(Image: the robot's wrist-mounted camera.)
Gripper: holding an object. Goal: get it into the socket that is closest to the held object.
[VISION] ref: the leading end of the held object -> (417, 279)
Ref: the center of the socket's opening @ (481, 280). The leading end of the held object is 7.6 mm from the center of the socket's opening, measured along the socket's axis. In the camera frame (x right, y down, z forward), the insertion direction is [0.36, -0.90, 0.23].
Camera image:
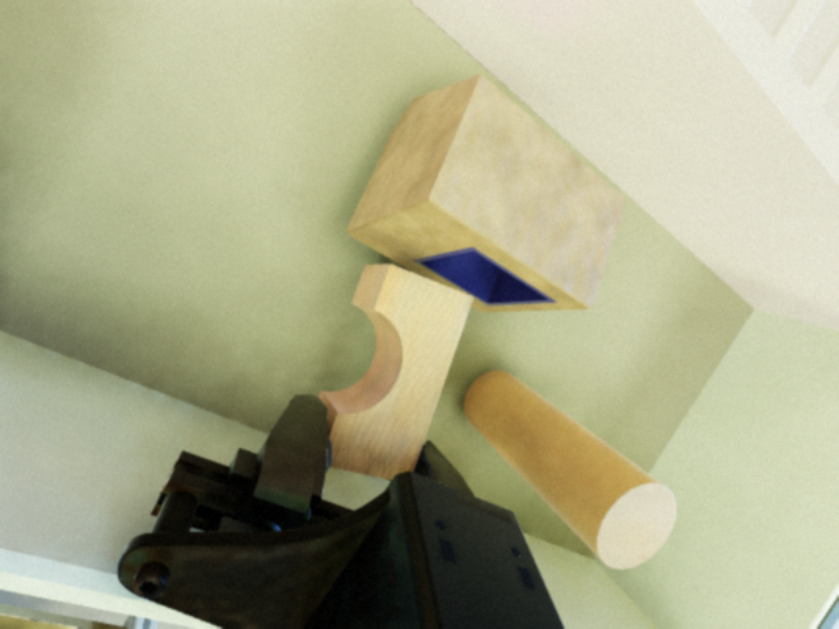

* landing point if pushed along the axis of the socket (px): (425, 259)
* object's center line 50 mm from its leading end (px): (366, 426)
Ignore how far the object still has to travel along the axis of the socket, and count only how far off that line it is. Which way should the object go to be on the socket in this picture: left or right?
right
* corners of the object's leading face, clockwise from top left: (365, 264), (390, 263), (474, 296), (438, 292)
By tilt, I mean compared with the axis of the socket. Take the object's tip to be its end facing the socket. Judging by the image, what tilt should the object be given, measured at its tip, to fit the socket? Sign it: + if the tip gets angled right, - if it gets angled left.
2.6°
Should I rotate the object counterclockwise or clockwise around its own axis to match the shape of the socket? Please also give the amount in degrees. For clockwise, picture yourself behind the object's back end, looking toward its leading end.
clockwise, 6.5 degrees
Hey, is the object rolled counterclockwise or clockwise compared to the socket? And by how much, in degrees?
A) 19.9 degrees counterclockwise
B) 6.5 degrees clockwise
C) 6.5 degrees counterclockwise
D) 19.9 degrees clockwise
C
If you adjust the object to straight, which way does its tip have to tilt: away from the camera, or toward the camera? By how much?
Away from the camera, 10.8 degrees
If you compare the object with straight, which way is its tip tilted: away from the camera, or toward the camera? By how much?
Toward the camera, 10.8 degrees
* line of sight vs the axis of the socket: 70.9 degrees
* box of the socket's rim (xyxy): [419, 251, 548, 303]
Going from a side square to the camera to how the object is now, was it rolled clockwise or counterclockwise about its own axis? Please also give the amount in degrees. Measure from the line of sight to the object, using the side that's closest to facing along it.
clockwise, 19.4 degrees
